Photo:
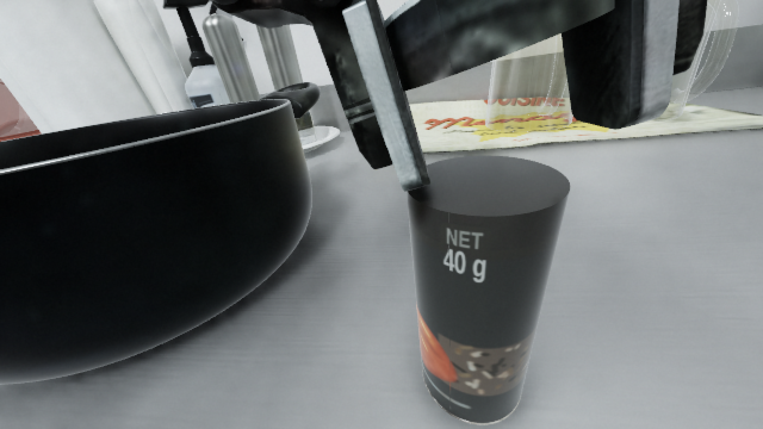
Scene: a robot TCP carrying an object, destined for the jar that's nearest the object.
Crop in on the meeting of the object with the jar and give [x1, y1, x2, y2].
[360, 0, 730, 370]
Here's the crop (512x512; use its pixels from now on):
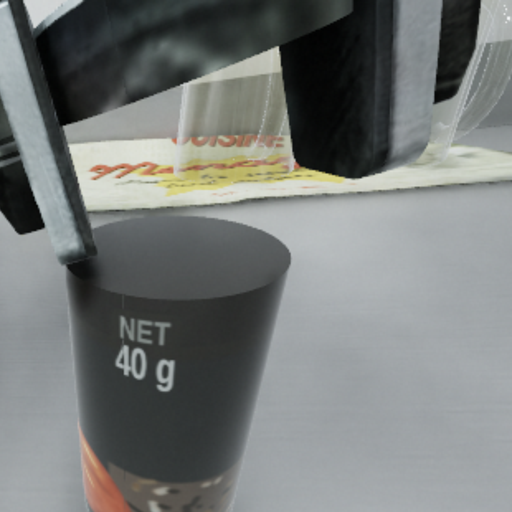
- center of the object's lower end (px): (179, 76)
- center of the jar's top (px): (166, 247)
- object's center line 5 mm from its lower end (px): (173, 40)
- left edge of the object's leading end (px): (60, 123)
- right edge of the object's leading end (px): (344, 12)
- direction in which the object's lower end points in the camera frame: [0.35, 0.84, 0.41]
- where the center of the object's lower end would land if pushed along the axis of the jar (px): (168, 248)
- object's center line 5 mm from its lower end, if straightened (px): (181, 37)

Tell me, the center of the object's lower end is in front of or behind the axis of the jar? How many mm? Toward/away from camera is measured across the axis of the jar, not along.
0.5 mm in front

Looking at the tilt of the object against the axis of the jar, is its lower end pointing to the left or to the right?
right
